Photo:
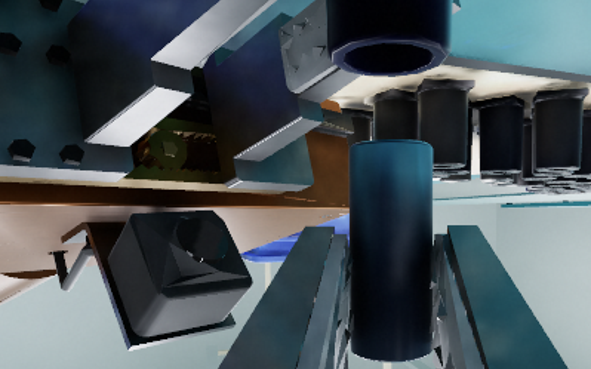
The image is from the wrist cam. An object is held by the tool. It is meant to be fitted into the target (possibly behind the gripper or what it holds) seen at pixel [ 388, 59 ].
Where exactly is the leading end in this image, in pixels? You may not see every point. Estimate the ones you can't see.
[390, 145]
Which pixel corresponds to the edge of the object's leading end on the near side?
[390, 138]
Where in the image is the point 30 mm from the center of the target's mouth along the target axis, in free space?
[388, 252]
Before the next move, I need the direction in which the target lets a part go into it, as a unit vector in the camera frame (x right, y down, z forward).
[0.00, -1.00, -0.06]
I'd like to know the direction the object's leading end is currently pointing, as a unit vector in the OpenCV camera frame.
[0.00, -1.00, -0.04]
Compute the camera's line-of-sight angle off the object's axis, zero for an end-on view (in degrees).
81.0°
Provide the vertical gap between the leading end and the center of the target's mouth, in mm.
14 mm
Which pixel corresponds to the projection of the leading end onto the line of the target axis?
[388, 149]
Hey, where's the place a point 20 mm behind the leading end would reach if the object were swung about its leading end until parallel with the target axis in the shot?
[390, 279]
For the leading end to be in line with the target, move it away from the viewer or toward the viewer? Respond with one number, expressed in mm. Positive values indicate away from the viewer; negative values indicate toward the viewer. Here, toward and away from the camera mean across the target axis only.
3
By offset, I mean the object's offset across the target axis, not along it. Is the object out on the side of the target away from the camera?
No
